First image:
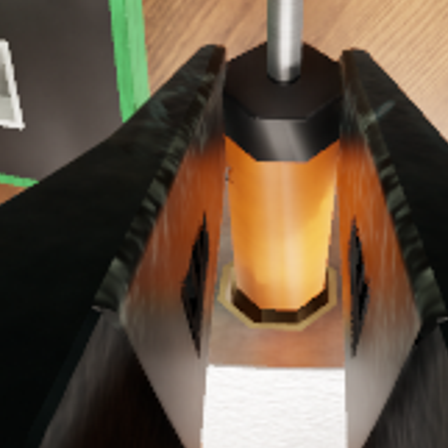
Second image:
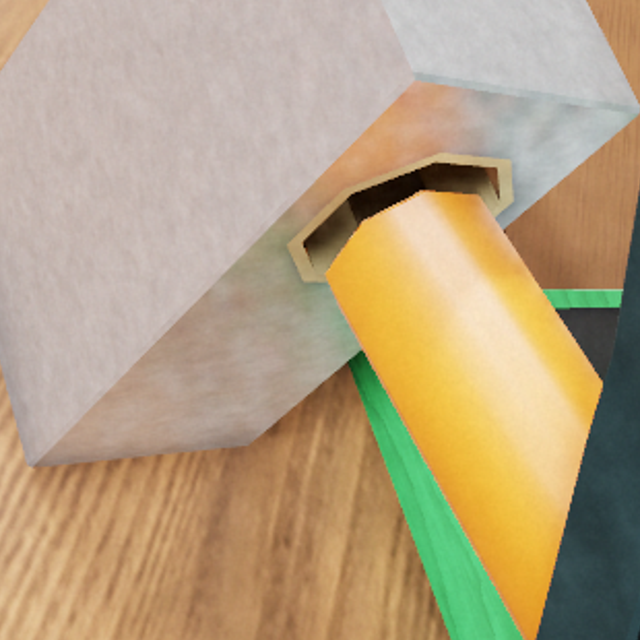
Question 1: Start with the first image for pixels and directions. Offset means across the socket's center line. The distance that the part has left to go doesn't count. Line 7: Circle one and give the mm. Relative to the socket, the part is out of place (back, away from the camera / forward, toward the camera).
Back, away from the camera, 0.9 mm

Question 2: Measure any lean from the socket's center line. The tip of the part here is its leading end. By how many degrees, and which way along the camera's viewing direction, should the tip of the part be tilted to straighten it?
11° toward the camera

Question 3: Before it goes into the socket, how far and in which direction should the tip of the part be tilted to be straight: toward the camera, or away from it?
11° toward the camera

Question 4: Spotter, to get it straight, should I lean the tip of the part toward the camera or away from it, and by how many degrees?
Toward the camera, 11°
